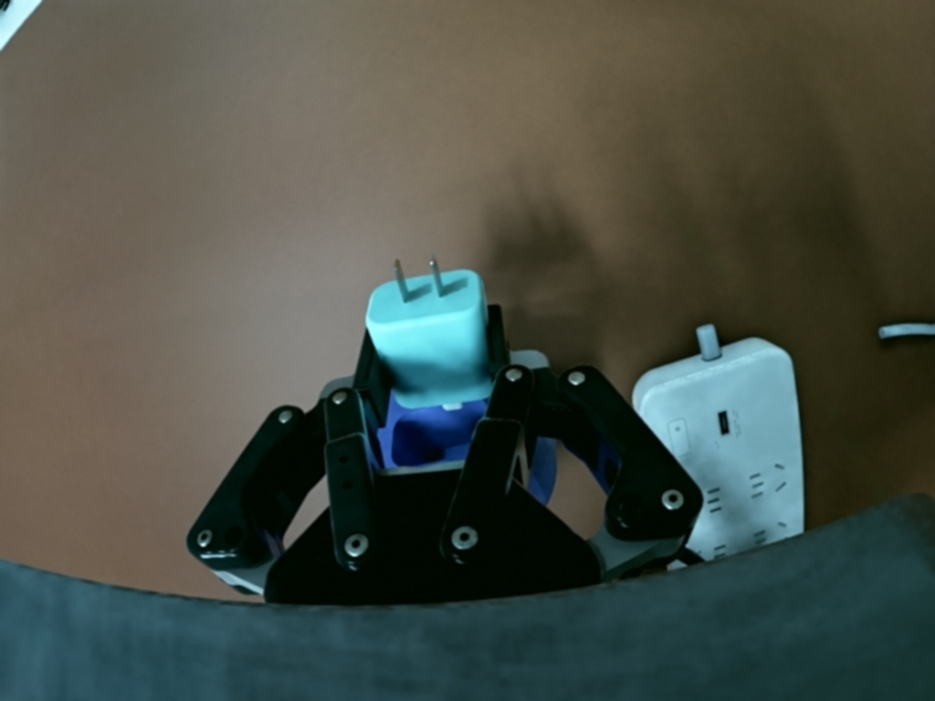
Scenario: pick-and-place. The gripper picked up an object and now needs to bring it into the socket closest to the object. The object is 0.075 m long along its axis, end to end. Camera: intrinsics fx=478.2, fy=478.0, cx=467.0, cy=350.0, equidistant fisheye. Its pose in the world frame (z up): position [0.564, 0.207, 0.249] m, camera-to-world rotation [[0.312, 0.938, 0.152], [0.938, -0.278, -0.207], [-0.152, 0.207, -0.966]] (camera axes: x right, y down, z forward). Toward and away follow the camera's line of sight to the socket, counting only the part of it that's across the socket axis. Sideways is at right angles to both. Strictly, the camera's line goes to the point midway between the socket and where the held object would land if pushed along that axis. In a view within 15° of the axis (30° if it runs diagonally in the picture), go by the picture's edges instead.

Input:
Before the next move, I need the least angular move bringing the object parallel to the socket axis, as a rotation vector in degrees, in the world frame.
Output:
[6, 1, 9]
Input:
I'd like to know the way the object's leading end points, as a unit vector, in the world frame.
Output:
[0.84, -0.19, -0.51]
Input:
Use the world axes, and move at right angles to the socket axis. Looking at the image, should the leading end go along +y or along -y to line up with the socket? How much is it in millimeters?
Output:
8.3 mm -y
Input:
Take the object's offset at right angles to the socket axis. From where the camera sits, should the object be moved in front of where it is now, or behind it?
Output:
in front
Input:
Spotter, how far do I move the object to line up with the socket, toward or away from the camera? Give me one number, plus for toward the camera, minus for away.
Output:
+5.9 mm
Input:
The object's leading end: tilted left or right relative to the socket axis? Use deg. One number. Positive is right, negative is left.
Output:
-10
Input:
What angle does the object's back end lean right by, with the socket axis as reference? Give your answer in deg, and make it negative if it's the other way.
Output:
+10
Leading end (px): [454, 406]
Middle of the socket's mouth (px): [437, 431]
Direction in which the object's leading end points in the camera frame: [0.16, 0.74, 0.66]
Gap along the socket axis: 1.4 mm
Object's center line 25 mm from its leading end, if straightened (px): [431, 368]
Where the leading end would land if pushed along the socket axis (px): [455, 408]
